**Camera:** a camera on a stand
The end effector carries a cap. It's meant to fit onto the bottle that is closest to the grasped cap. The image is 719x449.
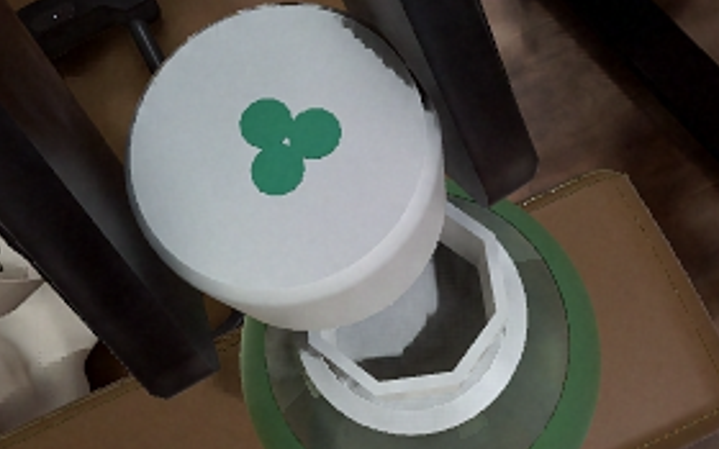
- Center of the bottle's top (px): (403, 287)
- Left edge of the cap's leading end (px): (186, 202)
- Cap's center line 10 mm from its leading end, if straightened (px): (297, 169)
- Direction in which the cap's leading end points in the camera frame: [0.10, 0.28, 0.95]
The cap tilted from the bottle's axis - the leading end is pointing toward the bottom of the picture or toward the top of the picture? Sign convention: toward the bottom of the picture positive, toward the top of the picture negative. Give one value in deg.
-1
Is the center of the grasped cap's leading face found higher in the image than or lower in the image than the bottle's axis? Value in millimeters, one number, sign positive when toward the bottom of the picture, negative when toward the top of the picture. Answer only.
-9.6
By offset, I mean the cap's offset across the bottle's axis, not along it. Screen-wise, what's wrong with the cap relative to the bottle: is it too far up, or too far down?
It's too far up on the screen.
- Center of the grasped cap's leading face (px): (314, 198)
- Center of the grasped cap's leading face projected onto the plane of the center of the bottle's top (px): (320, 209)
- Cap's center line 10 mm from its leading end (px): (296, 170)
